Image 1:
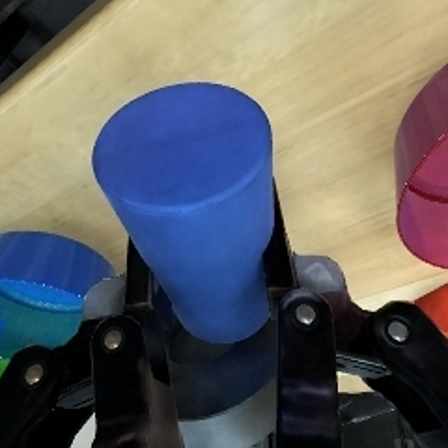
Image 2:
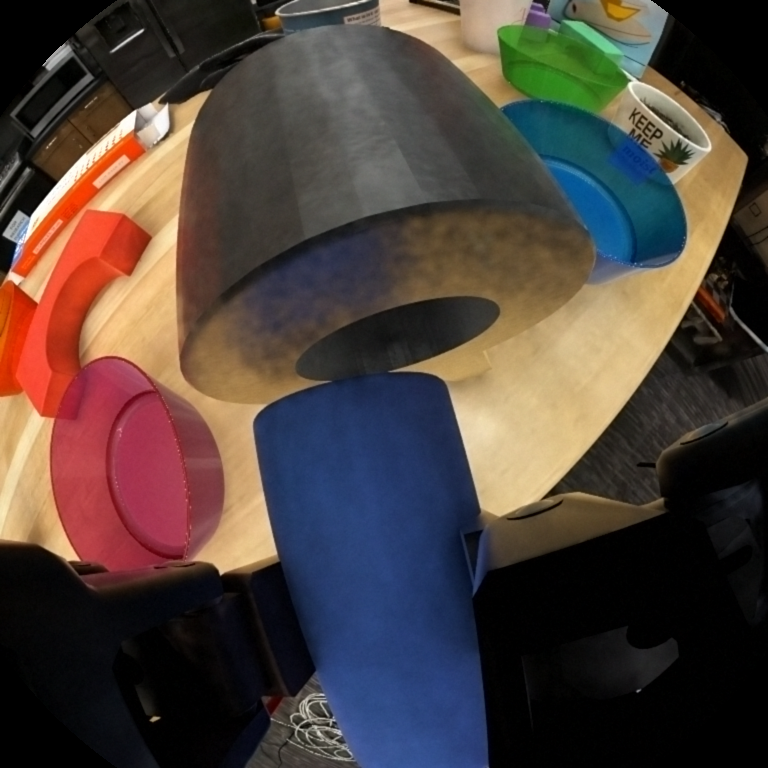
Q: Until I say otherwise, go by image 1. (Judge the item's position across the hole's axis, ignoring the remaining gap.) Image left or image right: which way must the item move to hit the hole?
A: Image left
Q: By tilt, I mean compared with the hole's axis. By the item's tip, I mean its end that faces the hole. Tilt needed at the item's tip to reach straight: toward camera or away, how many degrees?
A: Toward, 7°
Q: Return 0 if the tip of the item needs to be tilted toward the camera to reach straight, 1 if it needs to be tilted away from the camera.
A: 0
